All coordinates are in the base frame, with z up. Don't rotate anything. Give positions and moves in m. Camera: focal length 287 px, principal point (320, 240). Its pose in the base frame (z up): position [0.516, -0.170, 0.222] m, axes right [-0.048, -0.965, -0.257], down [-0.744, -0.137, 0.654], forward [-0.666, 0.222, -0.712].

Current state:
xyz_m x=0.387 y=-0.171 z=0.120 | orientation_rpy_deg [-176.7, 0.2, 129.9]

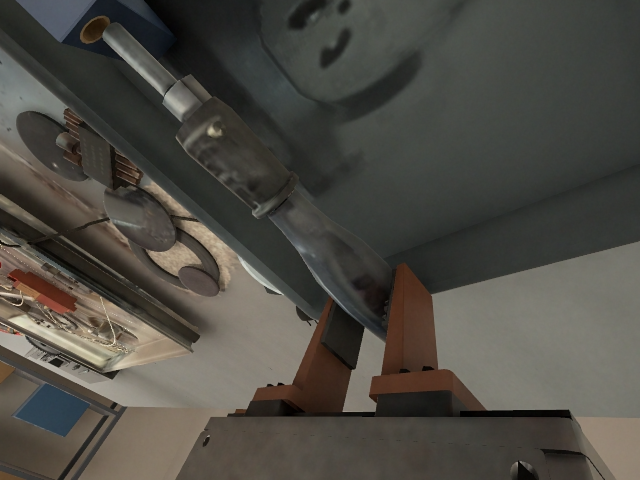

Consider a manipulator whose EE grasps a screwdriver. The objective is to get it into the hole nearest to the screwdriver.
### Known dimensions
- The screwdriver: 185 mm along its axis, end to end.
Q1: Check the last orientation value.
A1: [-176.7, 0.2, 129.9]
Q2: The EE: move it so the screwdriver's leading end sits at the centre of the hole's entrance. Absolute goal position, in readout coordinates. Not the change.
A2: x=0.388 y=-0.171 z=0.125
